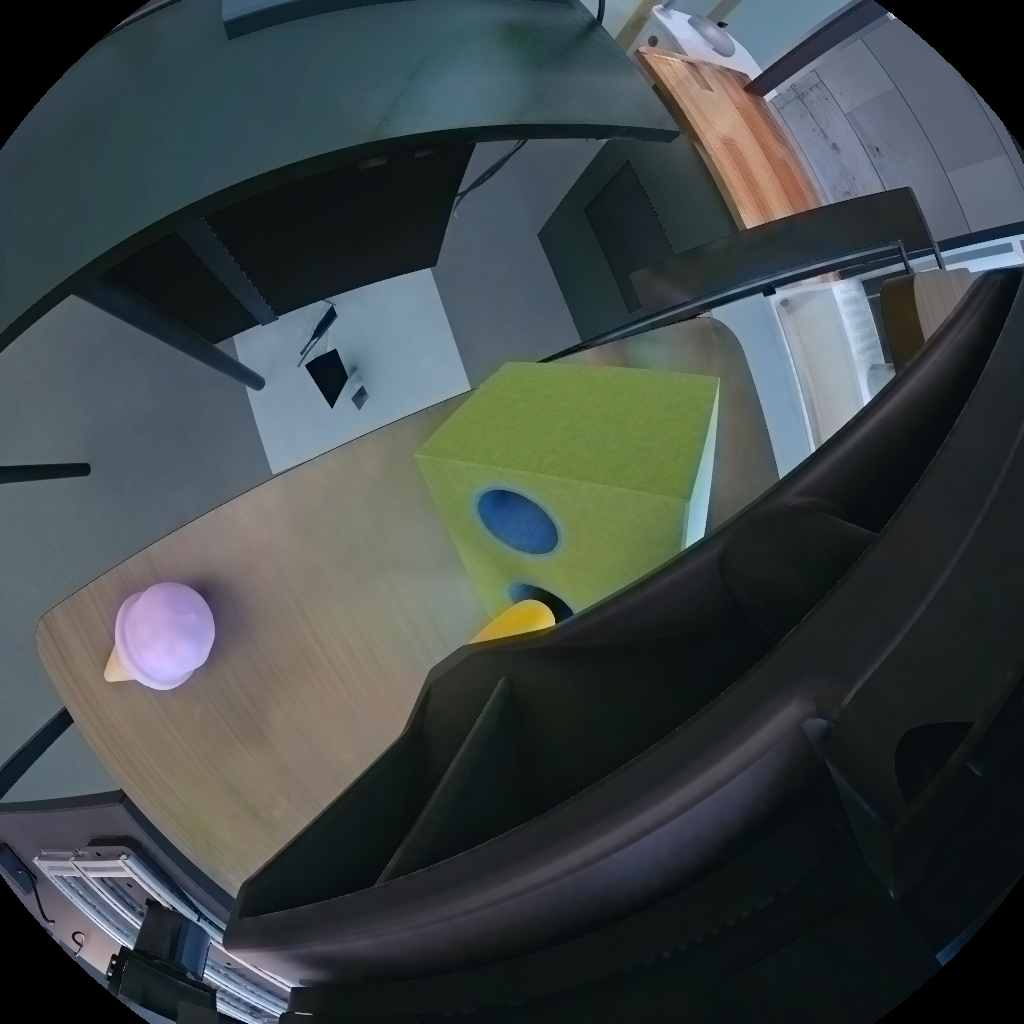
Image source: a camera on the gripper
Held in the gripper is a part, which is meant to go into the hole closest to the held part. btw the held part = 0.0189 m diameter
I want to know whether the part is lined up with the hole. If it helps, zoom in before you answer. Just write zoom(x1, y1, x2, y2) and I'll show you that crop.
zoom(470, 530, 600, 660)
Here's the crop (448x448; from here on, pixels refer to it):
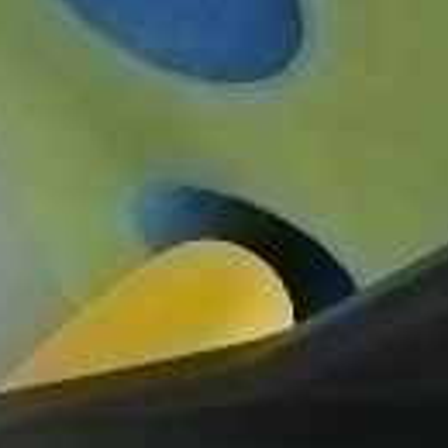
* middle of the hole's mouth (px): (248, 265)
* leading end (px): (252, 264)
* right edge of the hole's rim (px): (357, 322)
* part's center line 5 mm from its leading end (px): (217, 312)
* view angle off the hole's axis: 64.2°
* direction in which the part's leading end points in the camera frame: [0.56, -0.63, 0.54]
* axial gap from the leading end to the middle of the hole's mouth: 1.5 mm
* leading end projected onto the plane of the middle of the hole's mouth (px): (260, 249)
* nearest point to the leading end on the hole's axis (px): (240, 280)
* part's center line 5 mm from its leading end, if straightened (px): (224, 316)

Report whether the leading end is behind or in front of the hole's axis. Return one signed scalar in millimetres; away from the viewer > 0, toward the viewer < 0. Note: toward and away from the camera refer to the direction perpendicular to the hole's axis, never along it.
-3.5

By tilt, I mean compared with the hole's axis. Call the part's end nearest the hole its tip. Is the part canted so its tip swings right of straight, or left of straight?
Right

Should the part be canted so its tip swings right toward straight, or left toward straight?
Left
